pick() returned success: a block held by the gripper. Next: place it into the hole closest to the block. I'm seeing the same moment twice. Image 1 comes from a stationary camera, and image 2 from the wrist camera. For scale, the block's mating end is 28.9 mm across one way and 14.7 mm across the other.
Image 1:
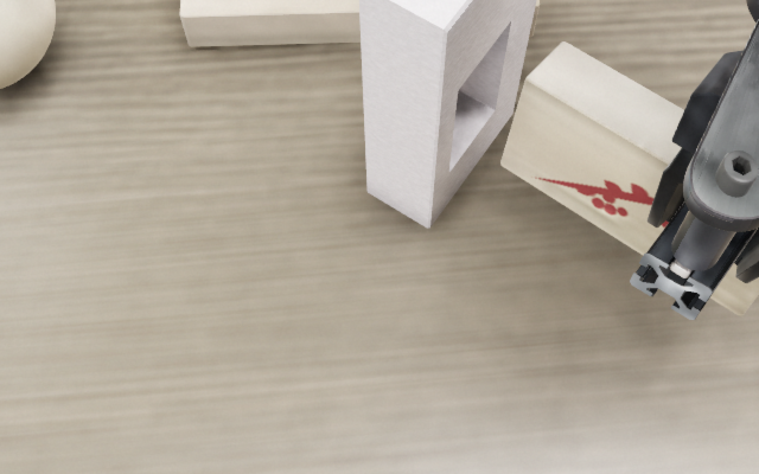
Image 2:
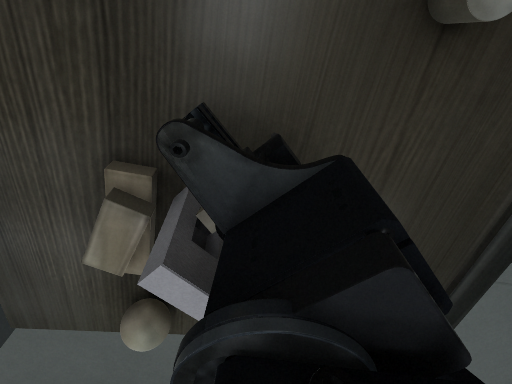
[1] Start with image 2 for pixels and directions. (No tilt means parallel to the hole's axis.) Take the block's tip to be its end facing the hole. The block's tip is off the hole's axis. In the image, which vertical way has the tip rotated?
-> Up
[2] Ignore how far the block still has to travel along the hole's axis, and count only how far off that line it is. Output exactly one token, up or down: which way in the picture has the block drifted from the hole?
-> up
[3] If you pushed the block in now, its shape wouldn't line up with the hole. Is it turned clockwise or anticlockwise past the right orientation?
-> It's turned clockwise past it.
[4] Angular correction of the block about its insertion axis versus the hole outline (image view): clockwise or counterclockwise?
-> counterclockwise
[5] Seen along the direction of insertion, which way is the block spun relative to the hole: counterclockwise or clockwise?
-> It's spun clockwise.
